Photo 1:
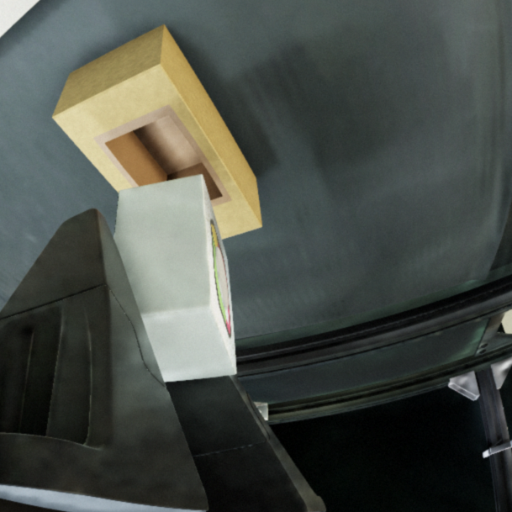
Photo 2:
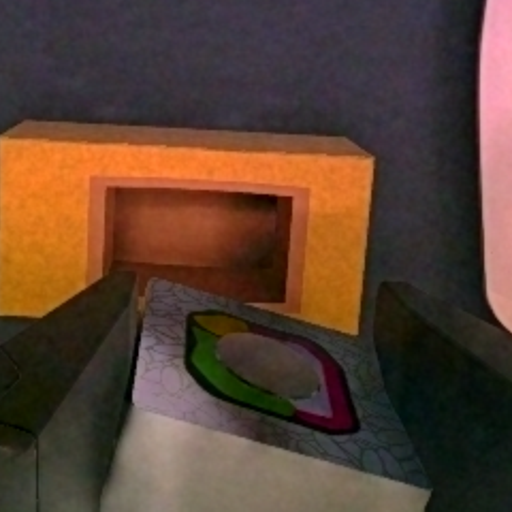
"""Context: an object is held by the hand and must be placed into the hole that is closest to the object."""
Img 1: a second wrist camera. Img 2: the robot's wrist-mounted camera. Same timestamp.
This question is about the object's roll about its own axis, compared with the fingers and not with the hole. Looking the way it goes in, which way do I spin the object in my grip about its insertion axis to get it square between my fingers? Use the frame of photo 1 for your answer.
Counterclockwise
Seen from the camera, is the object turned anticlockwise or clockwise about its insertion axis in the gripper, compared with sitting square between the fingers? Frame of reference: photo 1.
Clockwise
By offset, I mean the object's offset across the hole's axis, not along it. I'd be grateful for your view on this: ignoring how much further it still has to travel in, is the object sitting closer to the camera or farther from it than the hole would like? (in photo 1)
closer
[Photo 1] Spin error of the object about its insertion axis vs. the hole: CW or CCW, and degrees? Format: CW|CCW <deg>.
CW 14
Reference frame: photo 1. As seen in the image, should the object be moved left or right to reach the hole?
Left
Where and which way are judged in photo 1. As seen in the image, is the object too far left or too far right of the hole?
Too far right
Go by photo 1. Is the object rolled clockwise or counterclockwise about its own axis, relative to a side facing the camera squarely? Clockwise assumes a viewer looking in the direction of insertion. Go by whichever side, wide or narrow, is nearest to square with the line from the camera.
counterclockwise
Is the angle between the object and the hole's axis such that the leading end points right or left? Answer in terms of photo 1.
left
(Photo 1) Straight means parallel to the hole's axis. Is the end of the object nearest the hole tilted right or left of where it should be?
left
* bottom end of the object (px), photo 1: (178, 227)
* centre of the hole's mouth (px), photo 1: (166, 170)
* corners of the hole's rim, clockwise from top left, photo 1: (103, 143), (169, 114), (224, 195), (163, 215)
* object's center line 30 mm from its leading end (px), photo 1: (179, 325)
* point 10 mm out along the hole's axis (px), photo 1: (165, 191)
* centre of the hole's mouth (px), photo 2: (196, 245)
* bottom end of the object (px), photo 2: (236, 360)
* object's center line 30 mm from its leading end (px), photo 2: (251, 481)
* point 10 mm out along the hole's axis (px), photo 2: (197, 260)
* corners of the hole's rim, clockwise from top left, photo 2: (105, 184), (293, 194), (284, 305), (101, 295)
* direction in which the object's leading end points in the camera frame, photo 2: [0.03, -0.19, 0.98]
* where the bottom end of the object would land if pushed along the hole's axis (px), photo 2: (225, 288)
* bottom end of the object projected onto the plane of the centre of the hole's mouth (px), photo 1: (181, 147)
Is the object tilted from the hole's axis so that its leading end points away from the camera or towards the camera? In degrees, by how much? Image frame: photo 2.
towards, 3°
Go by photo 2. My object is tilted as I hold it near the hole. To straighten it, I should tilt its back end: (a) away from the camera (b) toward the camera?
b
